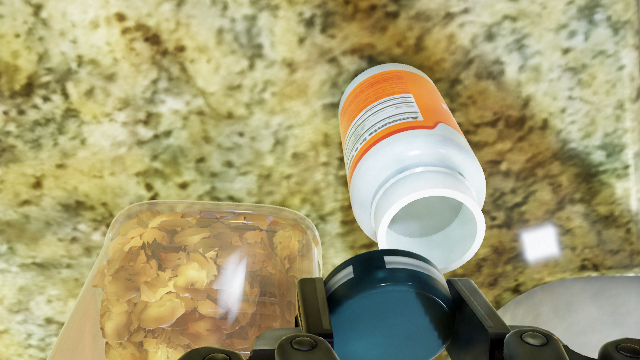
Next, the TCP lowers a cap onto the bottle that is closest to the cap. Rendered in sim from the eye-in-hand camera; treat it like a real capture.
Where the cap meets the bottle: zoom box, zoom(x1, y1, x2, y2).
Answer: zoom(200, 0, 560, 360)
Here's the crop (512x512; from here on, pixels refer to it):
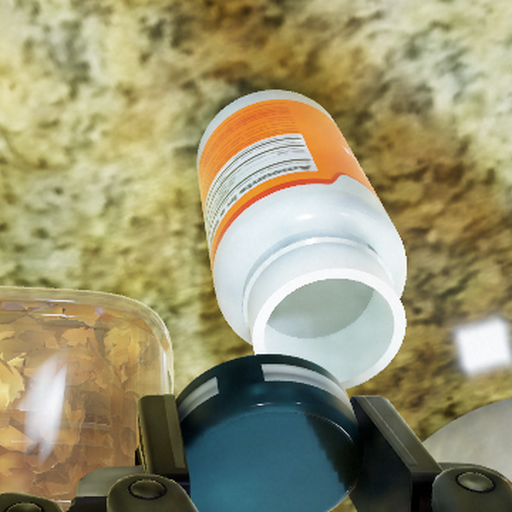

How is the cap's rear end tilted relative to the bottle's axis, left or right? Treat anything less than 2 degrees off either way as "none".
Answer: none

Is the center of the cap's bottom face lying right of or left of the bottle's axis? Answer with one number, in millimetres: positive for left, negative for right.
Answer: 20

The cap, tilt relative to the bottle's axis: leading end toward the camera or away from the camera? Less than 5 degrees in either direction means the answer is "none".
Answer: none

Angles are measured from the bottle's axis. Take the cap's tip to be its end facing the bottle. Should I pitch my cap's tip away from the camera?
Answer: Yes.

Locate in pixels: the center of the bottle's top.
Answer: (329, 333)

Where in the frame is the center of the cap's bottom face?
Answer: (258, 422)

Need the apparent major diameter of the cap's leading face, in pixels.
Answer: 184 px

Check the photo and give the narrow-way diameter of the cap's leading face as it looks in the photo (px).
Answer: 129 px

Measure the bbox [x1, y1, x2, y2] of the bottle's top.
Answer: [252, 268, 406, 392]

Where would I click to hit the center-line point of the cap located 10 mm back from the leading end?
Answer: (266, 458)

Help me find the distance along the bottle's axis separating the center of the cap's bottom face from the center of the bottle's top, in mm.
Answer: 25 mm

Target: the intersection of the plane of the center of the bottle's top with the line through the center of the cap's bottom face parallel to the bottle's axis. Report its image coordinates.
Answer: (245, 349)

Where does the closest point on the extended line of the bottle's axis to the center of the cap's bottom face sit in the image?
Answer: (353, 405)

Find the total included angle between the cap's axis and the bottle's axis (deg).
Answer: 4 degrees
